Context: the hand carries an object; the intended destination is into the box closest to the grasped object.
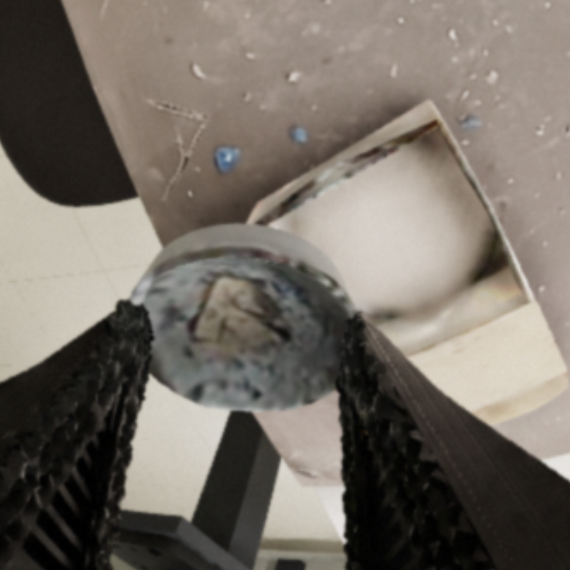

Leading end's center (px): [244, 308]
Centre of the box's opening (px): [395, 275]
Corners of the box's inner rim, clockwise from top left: [241, 238], [439, 125], [531, 304], [356, 377]
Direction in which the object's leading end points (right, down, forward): [0.04, -0.44, 0.90]
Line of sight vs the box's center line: 36 degrees
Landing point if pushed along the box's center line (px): [249, 295]

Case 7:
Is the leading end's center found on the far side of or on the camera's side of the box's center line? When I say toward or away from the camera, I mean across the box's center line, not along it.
Far side

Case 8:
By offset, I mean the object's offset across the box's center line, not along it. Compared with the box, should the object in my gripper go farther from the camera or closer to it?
It should go closer to the camera.

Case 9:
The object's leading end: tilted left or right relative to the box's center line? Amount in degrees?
11 degrees left

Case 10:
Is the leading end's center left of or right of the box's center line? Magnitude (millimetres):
32.9 mm left

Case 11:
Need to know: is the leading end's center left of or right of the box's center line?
Left
